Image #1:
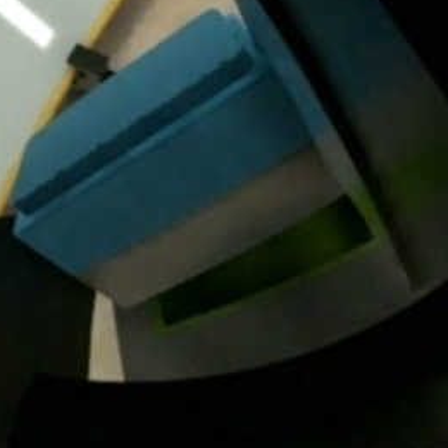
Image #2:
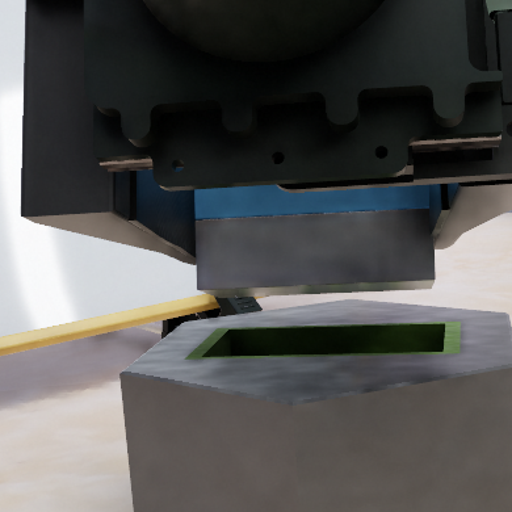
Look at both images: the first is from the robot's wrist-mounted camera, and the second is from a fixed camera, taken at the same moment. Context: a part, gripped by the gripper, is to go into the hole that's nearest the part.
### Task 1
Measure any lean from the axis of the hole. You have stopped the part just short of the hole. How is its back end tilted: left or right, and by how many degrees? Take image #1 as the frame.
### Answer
Left, 4°
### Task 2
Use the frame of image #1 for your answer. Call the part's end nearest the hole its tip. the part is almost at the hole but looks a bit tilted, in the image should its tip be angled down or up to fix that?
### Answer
its tip should be angled up.
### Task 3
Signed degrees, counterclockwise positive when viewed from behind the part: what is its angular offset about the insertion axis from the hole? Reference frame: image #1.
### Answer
+4
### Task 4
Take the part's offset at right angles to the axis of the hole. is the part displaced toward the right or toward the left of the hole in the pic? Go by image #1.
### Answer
toward the left
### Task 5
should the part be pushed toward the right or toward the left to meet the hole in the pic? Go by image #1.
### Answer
toward the right
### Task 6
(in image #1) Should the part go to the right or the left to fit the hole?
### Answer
It should go to the right.
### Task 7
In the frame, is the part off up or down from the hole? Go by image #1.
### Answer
up
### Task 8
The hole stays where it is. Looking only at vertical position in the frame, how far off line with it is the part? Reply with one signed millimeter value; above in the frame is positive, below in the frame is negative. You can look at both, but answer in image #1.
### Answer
+3.7 mm
